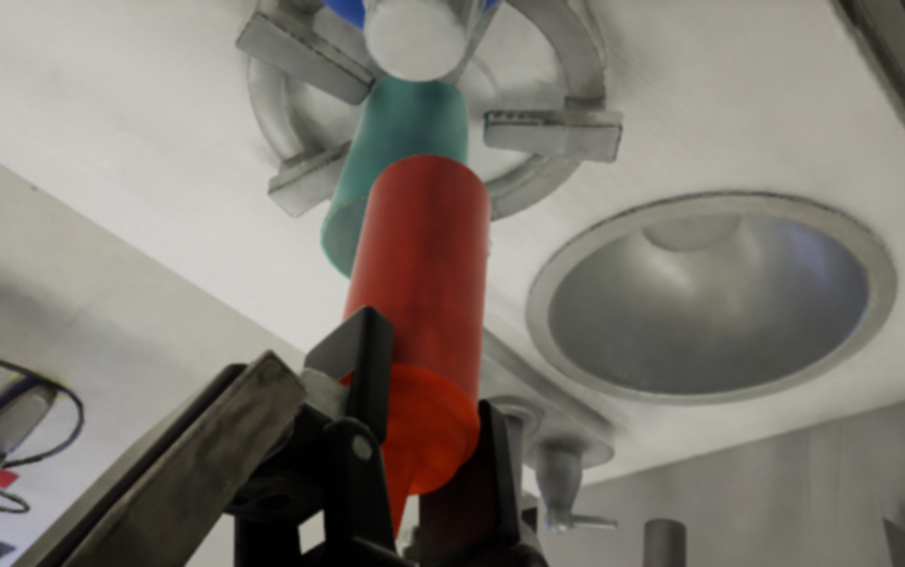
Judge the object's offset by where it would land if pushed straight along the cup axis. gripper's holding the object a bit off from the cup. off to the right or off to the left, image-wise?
to the right
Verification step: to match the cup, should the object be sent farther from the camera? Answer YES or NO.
YES
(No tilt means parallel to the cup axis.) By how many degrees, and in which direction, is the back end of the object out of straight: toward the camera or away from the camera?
12°, toward the camera
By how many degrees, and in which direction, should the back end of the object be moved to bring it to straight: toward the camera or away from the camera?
12°, away from the camera
